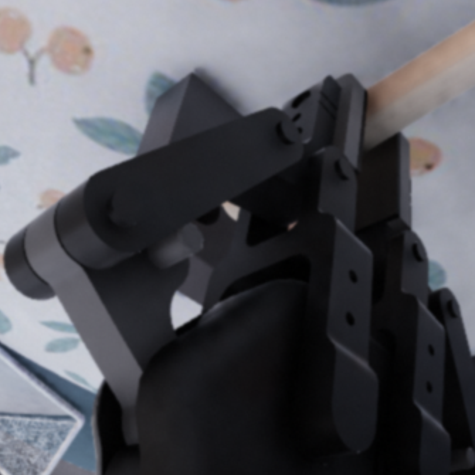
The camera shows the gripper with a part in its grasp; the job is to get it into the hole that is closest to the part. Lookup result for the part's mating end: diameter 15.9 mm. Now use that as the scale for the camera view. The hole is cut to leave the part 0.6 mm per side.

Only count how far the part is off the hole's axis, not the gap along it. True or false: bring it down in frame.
False

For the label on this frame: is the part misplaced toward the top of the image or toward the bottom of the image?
Bottom

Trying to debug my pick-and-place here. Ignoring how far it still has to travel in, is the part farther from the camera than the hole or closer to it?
Closer

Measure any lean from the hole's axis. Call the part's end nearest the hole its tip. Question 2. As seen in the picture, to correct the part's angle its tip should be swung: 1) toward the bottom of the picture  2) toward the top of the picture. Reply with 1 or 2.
2

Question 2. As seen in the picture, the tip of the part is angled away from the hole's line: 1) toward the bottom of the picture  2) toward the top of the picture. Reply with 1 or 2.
1

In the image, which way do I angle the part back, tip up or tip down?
Tip up

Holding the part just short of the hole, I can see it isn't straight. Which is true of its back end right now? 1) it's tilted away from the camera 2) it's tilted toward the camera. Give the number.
1

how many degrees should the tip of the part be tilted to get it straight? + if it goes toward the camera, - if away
-6°
